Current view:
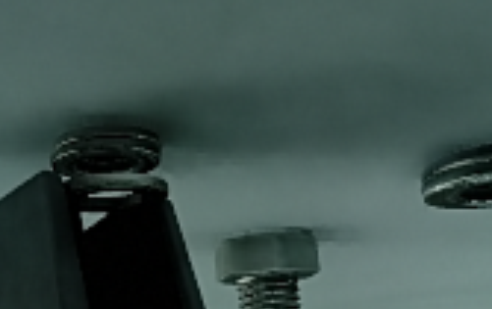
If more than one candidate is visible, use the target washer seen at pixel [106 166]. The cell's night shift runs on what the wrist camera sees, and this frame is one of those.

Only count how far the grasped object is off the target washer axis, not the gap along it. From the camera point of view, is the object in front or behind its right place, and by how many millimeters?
In front, 6 mm
